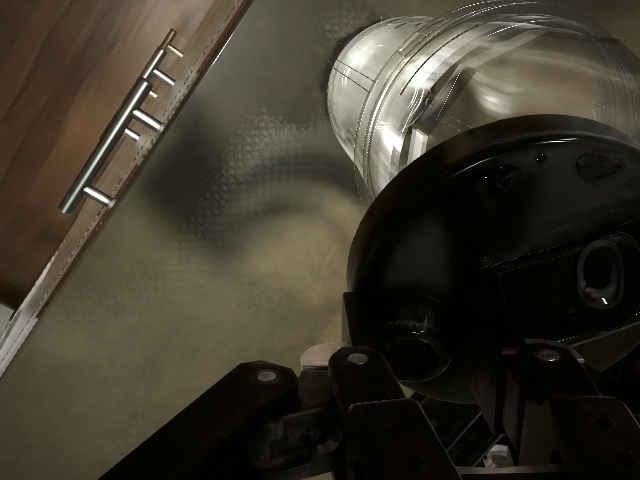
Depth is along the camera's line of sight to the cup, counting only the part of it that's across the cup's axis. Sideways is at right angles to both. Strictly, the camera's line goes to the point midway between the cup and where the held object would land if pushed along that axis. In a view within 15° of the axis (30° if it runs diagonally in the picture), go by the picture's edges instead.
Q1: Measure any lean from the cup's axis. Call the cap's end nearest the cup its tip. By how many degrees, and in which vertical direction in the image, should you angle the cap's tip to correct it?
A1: 13.3° down
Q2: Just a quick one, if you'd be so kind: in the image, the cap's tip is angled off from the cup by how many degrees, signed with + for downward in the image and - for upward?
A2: -13.3°
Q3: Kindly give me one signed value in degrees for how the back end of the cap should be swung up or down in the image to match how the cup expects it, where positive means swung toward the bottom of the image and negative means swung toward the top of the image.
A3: -13.3°
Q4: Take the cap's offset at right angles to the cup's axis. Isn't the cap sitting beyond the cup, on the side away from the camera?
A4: No
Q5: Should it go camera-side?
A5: No.
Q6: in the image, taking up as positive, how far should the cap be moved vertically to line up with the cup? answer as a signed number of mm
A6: +27.7 mm
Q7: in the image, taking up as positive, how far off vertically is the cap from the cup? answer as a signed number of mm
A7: -27.7 mm
